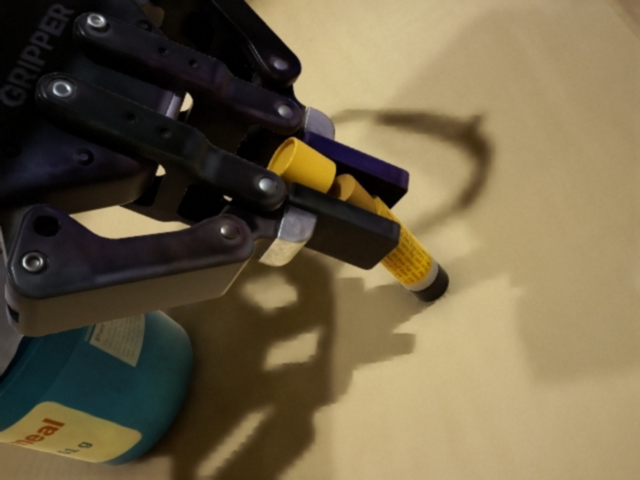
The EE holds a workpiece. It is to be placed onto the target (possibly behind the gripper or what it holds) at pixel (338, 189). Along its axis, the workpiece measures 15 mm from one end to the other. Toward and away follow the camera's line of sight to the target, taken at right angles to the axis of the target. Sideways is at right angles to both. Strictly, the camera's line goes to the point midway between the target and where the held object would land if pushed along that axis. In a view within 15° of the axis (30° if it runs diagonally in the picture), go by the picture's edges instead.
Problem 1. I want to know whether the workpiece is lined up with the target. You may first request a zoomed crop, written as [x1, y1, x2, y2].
[280, 140, 390, 250]
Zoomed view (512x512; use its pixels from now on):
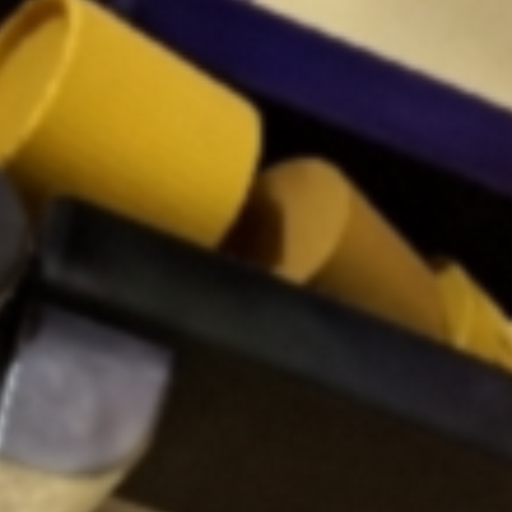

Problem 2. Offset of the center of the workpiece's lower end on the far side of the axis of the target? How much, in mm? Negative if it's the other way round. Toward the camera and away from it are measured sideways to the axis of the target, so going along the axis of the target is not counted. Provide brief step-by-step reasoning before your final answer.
Lower end at (190, 204), target at (274, 231)
Gap along the axis ≈ 4.9 mm
Pushed straight on, it lands at (230, 245)
Its miss has a component of 20.6 px away from the camera
Scale that way ≈ 9.64 px/mm
Offset = 20.6 / 9.64 = 2.1 mm
Answer: 2.1

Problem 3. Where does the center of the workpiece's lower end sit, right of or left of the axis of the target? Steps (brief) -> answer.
Lower end at (190, 204), target at (274, 231)
Gap along the axis ≈ 4.9 mm
Pushed straight on, it lands at (230, 245)
Its miss has a component of 41.3 px left
Scale that way ≈ 15.07 px/mm
Offset = 41.3 / 15.07 = 2.7 mm
Answer: left

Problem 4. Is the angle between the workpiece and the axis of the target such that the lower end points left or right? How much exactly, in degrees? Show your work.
Lower end at (190, 204)
10 mm back along its center line: (69, 129)
If it were straight, that would be at (103, 117)
The difference has a component of 34.0 px left
At about 15.67 px/mm, that's 34.0 / 15.67 = 2.2 mm
Its top leans asin(2.2 / 10) = 13° that way, so its lower end points right
Answer: right, 13°

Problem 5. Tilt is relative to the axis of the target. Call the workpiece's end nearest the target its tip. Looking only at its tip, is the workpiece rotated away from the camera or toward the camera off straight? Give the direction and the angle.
Toward the camera, 14°

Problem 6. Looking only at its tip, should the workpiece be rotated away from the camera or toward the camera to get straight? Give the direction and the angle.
Away from the camera, 14°

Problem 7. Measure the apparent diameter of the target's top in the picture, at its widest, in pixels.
175 px

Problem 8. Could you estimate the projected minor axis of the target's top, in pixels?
112 px

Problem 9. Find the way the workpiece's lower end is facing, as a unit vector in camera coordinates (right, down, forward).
[0.78, 0.44, 0.44]
